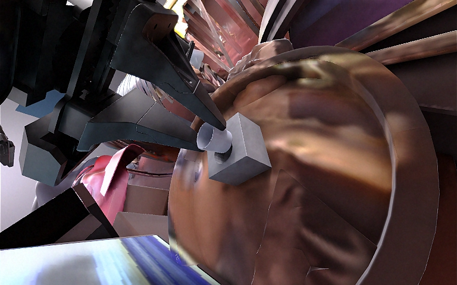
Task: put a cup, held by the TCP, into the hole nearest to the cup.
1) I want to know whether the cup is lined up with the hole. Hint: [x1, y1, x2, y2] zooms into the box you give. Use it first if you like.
[170, 90, 270, 190]
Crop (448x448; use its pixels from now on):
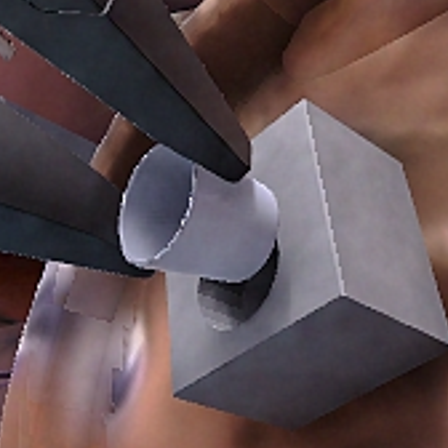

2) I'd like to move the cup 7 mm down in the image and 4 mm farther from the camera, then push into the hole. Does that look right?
No. Swing the cup's rear end 5 degrees up in the image, pivoting on its leading end. Then make that move, and slide it straight in.
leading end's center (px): [245, 233]
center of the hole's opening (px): [236, 272]
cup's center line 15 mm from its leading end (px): [177, 209]
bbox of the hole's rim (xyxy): [197, 217, 279, 330]
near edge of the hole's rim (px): [270, 289]
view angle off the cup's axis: 53 degrees
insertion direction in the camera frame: [0.71, 0.35, 0.62]
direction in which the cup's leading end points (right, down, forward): [0.74, 0.26, 0.61]
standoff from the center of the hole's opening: 5 mm
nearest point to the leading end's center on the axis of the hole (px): [215, 263]
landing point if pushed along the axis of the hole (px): [266, 243]
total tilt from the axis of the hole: 5 degrees
